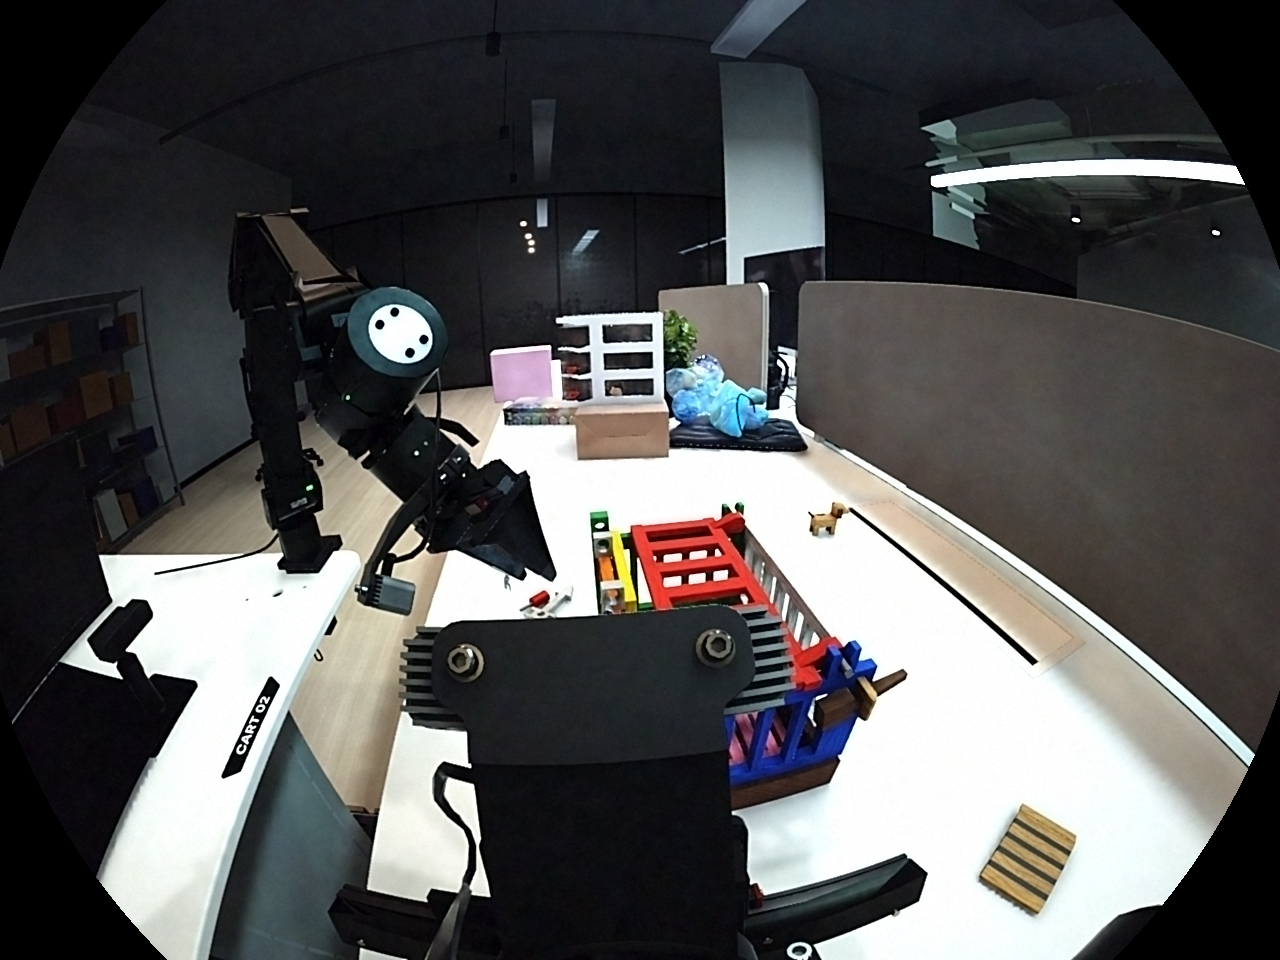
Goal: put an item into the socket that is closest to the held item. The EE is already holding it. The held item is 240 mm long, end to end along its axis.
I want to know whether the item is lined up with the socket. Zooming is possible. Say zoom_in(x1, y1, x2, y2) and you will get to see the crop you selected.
zoom_in(550, 540, 650, 640)
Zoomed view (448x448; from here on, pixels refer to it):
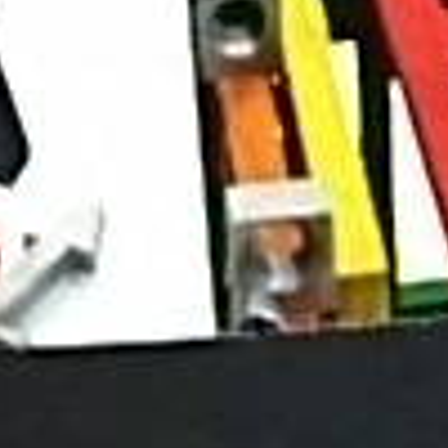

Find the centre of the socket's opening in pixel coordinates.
[284, 256]

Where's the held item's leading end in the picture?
[258, 302]

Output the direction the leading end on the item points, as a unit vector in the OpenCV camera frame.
[-0.08, -0.45, 0.89]

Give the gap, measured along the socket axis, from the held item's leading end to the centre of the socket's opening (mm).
3.7 mm

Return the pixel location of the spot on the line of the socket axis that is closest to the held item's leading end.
[287, 272]

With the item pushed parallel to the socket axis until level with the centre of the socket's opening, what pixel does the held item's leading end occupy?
[255, 286]

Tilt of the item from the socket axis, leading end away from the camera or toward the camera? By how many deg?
Unclear from this view: somewhere between 26 deg toward and 5 deg away. I'd look again from closer, or from another side.

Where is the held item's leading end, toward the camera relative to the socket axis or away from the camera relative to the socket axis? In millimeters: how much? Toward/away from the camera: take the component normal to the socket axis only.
away, 4.1 mm

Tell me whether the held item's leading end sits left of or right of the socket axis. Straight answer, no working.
left

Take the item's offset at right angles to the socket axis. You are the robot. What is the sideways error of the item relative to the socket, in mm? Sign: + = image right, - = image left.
-4.5 mm
